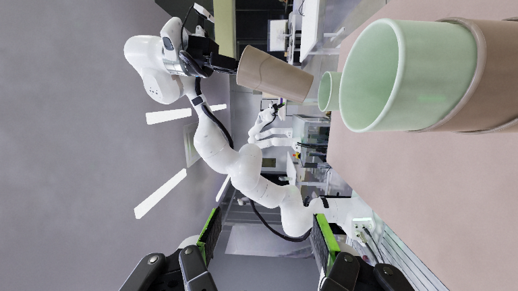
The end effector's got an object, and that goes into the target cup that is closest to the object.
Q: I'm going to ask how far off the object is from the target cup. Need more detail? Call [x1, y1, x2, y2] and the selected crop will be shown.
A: [200, 40, 350, 190]
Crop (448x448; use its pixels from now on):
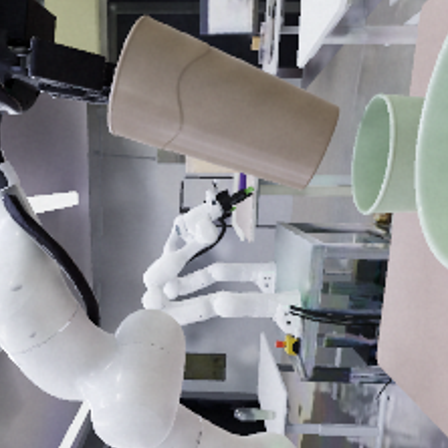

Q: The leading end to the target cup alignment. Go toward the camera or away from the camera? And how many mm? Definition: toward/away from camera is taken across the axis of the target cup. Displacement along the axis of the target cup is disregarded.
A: Unclear from this view: probably between 15.0 mm toward and 5.0 mm away. A closer look or another angle would help.

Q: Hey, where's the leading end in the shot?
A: (320, 150)

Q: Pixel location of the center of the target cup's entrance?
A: (369, 156)

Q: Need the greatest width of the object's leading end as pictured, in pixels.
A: 91 px

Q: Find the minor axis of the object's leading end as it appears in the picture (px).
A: 11 px

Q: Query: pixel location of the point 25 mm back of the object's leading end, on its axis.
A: (290, 138)

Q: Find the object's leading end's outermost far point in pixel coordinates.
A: (314, 151)

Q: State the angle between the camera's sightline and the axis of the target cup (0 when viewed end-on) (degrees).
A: 72.8 deg

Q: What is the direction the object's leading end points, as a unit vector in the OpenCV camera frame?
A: [0.93, 0.36, -0.01]

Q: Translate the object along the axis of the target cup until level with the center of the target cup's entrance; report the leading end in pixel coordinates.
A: (369, 150)
